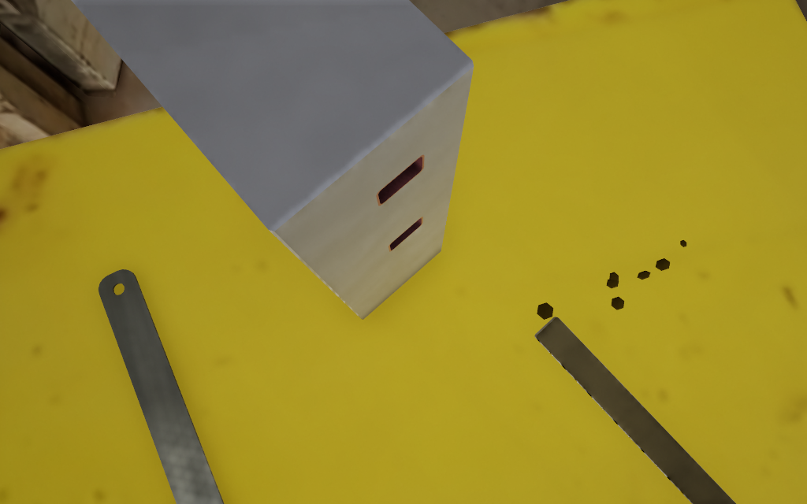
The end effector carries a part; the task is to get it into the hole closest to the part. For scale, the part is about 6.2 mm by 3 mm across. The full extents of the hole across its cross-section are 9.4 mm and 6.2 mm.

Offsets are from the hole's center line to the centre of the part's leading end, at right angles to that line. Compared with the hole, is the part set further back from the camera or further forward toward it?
Further forward

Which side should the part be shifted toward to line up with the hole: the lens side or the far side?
the far side

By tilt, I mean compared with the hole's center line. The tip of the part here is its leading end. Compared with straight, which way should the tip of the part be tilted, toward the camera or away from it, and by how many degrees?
Away from the camera, 5°

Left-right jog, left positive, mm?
8.4 mm

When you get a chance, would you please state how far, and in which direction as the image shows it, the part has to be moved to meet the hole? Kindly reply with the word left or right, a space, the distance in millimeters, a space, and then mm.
left 8.4 mm

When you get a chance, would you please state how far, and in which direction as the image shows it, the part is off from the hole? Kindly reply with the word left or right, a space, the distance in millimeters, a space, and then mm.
right 8.4 mm
